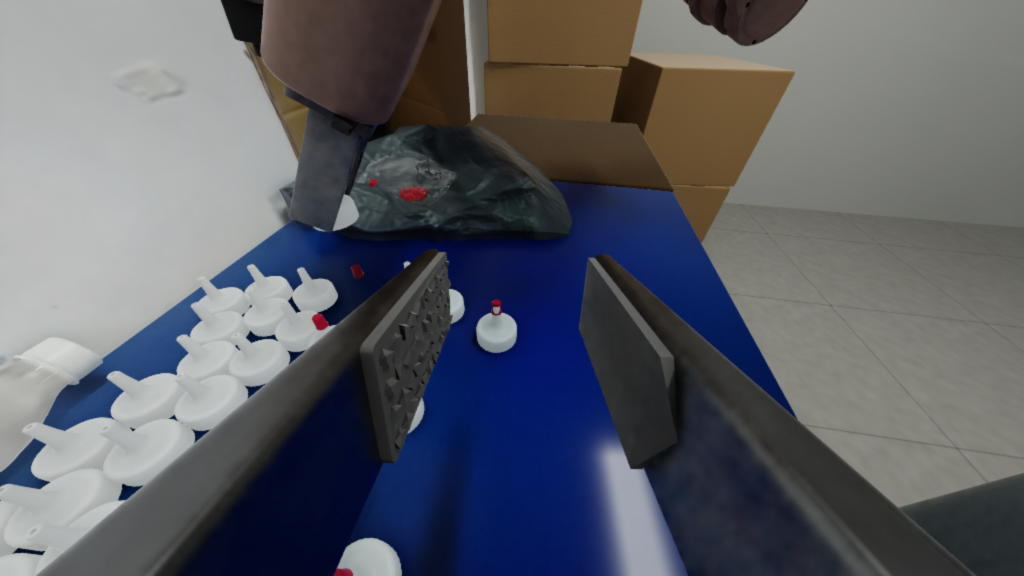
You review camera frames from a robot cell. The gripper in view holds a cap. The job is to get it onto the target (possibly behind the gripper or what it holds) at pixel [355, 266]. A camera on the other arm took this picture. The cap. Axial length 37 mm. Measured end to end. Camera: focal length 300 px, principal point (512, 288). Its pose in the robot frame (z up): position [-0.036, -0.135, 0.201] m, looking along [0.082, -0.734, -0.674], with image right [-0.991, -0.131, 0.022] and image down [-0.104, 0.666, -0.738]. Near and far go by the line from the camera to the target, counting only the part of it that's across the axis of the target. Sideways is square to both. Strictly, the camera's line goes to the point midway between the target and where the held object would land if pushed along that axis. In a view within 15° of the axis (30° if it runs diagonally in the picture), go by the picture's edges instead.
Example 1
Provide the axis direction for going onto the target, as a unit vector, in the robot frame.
[0.00, 0.00, -1.00]

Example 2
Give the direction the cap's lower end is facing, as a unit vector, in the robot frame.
[-0.02, -0.04, -1.00]

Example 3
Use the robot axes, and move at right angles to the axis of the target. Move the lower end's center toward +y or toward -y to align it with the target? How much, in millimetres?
+y, 5.0 mm

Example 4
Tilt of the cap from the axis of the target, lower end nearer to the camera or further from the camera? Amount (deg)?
Further, 1°

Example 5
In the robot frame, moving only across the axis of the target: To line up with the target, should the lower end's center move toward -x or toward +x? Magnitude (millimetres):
-x, 3.6 mm

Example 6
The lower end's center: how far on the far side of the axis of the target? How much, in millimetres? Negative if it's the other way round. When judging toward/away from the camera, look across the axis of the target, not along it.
+6.1
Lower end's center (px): (336, 219)
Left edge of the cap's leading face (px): (312, 225)

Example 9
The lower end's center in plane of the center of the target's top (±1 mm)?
No
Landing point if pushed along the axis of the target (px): (354, 262)
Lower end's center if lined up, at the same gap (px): (337, 223)
